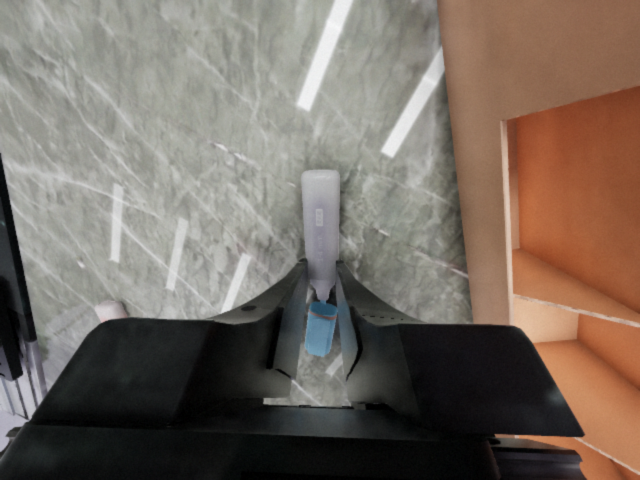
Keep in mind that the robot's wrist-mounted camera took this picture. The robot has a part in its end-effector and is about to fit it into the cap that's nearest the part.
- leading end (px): [324, 303]
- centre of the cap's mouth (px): [323, 308]
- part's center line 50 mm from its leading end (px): [323, 247]
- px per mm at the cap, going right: 1.2
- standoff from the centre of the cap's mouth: 5.1 mm
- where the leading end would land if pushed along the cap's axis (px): [323, 308]
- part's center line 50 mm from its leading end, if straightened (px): [333, 247]
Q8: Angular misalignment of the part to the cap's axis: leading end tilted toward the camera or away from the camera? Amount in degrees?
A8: away, 3°
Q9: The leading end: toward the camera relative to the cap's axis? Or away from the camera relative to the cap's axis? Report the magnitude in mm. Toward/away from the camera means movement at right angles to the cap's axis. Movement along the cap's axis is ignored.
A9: toward, 0.2 mm
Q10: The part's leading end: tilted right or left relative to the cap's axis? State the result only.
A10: right
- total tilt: 8°
